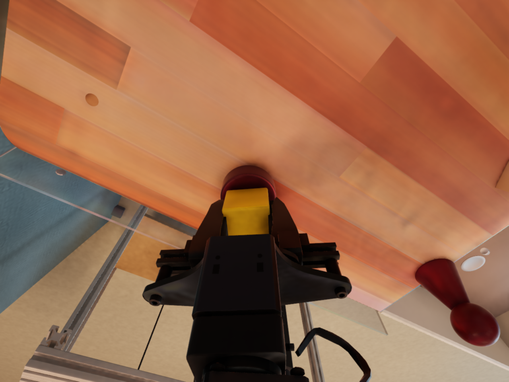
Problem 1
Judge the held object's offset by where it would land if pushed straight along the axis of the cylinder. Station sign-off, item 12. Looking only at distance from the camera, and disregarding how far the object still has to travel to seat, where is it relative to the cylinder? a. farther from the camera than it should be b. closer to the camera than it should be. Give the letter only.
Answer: a

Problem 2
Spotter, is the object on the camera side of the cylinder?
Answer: No

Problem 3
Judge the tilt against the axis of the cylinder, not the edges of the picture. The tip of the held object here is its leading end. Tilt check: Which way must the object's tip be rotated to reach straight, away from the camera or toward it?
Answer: The tip must be rotated 8° toward the camera.

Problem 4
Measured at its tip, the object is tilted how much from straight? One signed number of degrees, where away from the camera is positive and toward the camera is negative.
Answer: +8°
